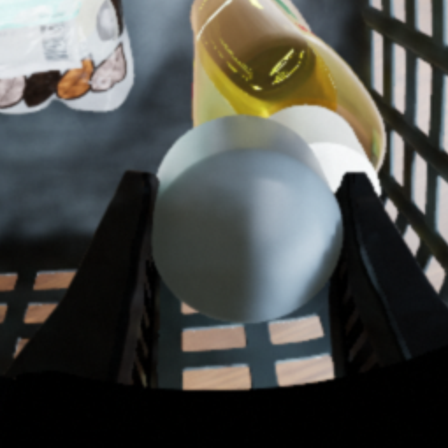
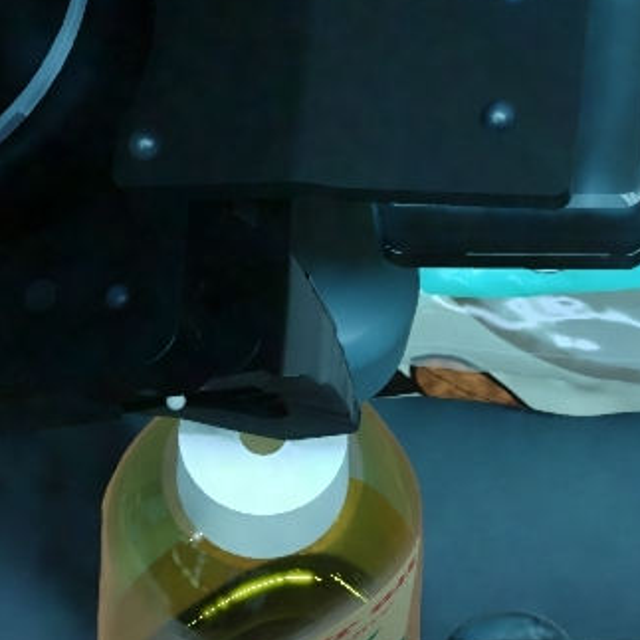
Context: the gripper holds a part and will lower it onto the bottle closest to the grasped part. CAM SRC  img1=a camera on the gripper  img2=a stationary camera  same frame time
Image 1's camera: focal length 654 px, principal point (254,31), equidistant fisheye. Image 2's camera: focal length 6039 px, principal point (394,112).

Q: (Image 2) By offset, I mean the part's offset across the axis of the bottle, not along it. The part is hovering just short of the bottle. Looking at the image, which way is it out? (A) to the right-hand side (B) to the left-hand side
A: A
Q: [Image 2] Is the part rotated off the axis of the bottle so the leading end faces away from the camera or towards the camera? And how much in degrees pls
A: 0 deg
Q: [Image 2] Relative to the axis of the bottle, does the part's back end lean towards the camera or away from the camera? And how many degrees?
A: 0 deg
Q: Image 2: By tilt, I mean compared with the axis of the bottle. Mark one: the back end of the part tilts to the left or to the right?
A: right
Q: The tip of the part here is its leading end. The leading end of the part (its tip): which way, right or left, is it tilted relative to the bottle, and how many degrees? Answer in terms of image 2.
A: Left, 5°
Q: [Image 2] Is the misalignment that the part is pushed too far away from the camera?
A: Yes
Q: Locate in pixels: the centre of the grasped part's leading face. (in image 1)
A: (240,196)
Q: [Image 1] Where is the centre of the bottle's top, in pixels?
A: (318,203)
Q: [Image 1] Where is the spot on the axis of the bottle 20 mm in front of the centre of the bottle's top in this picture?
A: (337,252)
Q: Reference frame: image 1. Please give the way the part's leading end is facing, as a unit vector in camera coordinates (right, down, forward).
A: [-0.08, -0.14, 0.99]
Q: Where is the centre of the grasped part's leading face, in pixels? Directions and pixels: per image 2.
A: (306,319)
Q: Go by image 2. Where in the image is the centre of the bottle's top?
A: (263,431)
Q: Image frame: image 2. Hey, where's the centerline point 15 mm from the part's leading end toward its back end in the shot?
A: (315,288)
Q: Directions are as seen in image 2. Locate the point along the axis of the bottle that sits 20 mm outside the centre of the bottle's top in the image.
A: (263,391)
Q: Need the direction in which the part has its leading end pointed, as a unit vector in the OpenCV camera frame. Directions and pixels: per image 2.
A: [-0.11, 0.37, 0.92]
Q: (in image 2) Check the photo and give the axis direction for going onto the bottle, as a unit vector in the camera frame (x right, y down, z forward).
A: [-0.02, 0.37, 0.93]
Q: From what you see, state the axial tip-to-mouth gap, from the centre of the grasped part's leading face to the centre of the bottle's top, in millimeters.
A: 7.0
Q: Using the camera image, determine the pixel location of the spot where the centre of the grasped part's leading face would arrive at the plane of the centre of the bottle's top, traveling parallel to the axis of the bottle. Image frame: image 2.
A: (305,334)
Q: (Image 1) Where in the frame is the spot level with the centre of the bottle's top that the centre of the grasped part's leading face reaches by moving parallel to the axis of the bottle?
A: (238,180)
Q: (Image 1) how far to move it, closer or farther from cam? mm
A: farther, 10.2 mm
